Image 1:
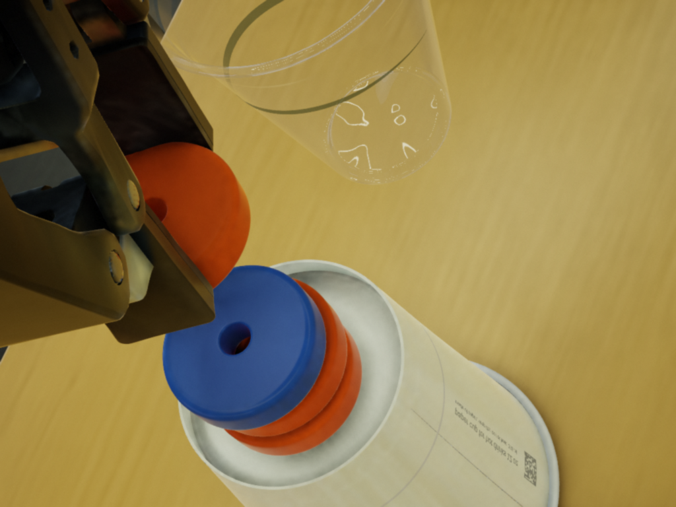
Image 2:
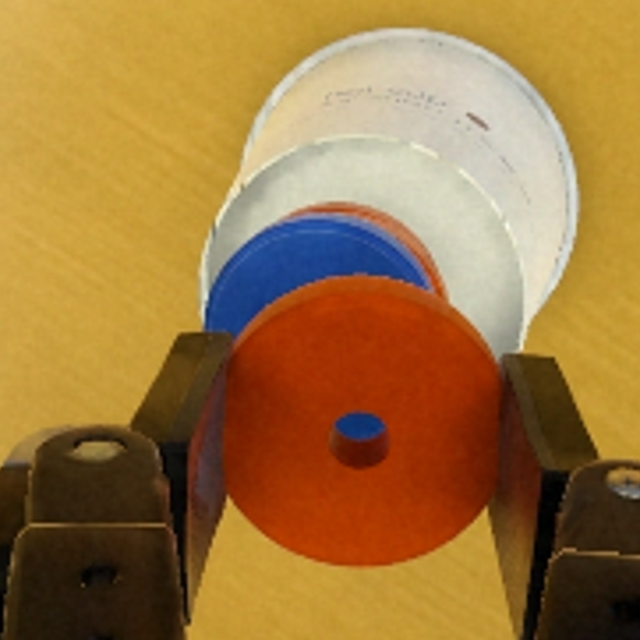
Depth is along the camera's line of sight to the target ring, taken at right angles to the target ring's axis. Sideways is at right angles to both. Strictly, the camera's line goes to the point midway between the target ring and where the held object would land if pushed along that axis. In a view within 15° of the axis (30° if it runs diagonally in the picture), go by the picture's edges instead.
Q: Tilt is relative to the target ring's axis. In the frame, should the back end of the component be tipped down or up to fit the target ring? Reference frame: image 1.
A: down
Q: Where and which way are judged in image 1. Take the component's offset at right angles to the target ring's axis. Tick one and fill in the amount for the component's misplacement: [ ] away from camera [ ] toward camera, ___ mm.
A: Away from camera, 8 mm
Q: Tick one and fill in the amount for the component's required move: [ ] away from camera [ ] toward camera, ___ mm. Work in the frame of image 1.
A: Toward camera, 8 mm
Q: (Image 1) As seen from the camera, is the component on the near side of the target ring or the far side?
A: far
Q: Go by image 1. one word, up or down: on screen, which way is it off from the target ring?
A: up
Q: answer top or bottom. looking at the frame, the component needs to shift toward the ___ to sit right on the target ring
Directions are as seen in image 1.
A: bottom
